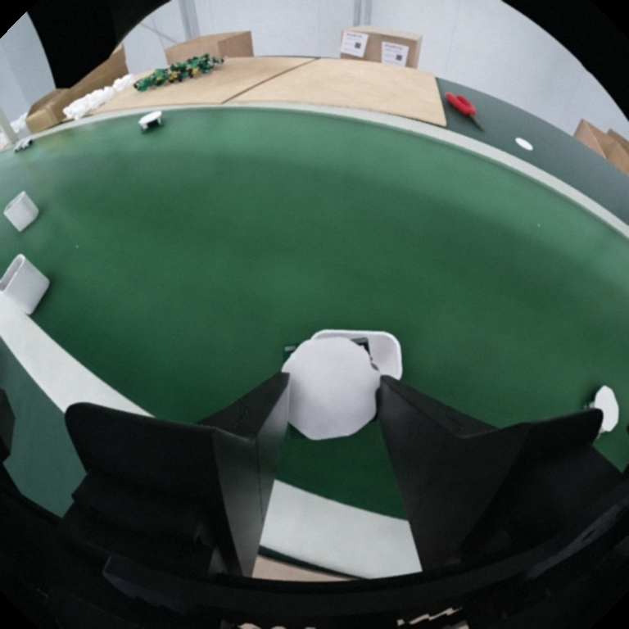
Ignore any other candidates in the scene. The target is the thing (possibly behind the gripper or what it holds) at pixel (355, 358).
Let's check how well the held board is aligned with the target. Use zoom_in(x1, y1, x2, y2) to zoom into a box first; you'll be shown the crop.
zoom_in(230, 270, 520, 560)
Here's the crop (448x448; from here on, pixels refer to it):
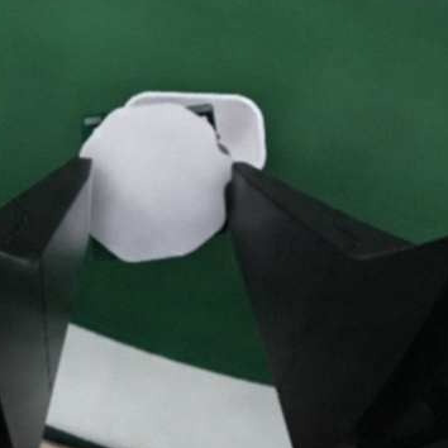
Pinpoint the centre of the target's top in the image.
[193, 136]
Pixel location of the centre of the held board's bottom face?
[154, 180]
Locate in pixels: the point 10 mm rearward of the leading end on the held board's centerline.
[160, 180]
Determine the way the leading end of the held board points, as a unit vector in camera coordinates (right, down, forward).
[-0.07, 0.25, 0.96]
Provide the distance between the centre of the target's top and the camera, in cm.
12.9 cm
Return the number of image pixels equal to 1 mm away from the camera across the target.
3.3
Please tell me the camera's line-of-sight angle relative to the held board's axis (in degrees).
7
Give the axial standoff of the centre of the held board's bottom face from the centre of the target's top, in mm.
7.4
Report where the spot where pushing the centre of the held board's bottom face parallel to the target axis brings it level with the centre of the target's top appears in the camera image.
[153, 186]
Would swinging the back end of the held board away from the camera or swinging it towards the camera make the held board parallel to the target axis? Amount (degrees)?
11° away
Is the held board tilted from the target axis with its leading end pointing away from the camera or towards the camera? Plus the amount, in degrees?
11° away
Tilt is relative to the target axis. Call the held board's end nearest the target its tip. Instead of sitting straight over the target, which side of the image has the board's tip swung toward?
Left
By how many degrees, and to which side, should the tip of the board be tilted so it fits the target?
8° to the right
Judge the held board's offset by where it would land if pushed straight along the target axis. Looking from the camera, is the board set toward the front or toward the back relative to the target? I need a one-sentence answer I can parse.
It is set toward the front.
